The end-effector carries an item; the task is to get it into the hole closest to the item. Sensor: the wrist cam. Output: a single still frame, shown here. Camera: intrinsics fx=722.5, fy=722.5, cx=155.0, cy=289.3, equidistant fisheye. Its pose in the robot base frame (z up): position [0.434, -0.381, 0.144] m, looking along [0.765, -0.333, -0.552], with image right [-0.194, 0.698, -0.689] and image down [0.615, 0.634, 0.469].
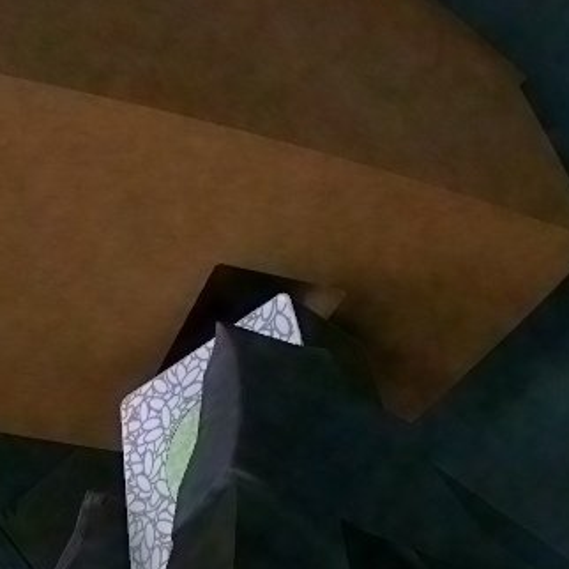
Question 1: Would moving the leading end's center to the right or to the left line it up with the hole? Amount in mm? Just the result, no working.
0 mm

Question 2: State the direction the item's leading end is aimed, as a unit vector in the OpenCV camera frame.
[-0.08, -0.75, 0.66]

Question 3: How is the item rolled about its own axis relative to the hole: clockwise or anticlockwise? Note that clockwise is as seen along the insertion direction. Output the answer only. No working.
clockwise

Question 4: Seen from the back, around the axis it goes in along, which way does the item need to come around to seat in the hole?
Counterclockwise

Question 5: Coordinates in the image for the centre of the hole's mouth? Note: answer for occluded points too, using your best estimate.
[239, 345]

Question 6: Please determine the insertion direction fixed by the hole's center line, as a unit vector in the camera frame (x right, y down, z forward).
[0.02, -0.78, 0.63]

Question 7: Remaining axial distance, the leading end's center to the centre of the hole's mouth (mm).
5 mm

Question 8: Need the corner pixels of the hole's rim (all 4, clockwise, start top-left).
[216, 262], [349, 291], [256, 408], [146, 390]

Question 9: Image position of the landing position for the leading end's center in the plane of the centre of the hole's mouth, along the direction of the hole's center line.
[238, 345]

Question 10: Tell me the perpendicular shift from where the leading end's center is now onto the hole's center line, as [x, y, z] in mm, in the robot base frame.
[0.0, 0.2, -0.2]

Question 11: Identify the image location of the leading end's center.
[239, 370]

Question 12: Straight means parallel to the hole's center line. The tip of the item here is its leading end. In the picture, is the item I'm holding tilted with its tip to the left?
Yes

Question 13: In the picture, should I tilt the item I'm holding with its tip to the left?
No

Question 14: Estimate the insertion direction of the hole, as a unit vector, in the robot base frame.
[0.00, -0.69, -0.73]

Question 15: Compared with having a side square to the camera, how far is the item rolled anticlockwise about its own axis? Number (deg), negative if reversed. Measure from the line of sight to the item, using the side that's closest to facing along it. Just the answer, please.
35
